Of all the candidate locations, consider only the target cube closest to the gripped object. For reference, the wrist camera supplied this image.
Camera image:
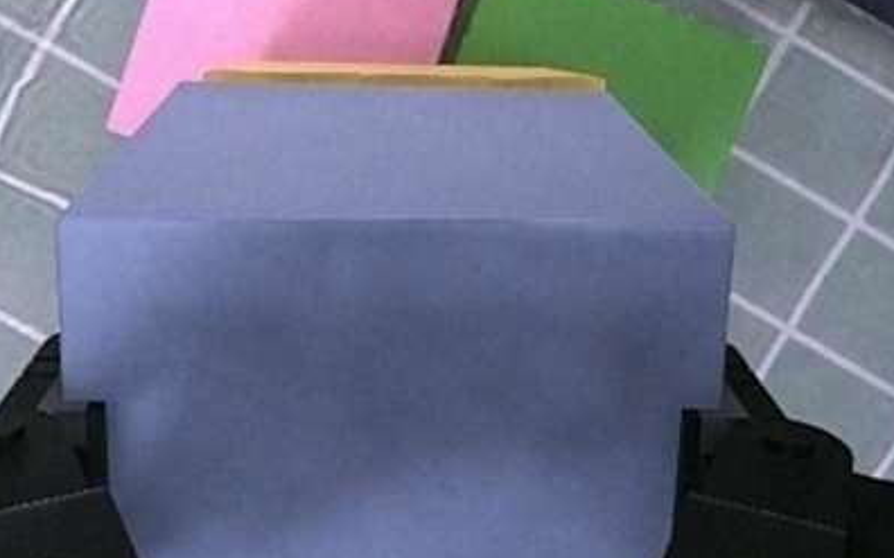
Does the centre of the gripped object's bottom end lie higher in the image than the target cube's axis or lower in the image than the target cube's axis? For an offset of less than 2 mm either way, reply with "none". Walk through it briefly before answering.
Leading end at (391, 286), target cube at (400, 275)
Gap along the axis ≈ 8.4 mm
Pushed straight on, it lands at (391, 276)
Its miss has a component of 1.0 px down in the image
Scale that way ≈ 5.63 px/mm
Offset = 1.0 / 5.63 = 0.2 mm
Final answer: none

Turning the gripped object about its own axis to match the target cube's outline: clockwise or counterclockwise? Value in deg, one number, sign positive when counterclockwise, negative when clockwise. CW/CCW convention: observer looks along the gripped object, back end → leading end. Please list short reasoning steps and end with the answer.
Across its leading end, its midline runs from (183, 282) to (598, 290)
Matched to the target cube, that would run from (183, 283) to (598, 288)
So it's rolled about 0°
Final answer: 0

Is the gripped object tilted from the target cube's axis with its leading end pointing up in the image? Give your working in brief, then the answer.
Leading end at (391, 286)
50 mm back along its center line: (391, 437)
If it were straight, that would be at (393, 373)
The difference has a component of 65.5 px down in the image
At about 7.92 px/mm, that's 65.5 / 7.92 = 8.3 mm
Its back end leans asin(8.3 / 50) = 10° that way, so its leading end points up in the image
Final answer: yes
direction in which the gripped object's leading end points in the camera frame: [-0.02, -0.23, 0.97]
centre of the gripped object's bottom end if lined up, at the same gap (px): (401, 285)
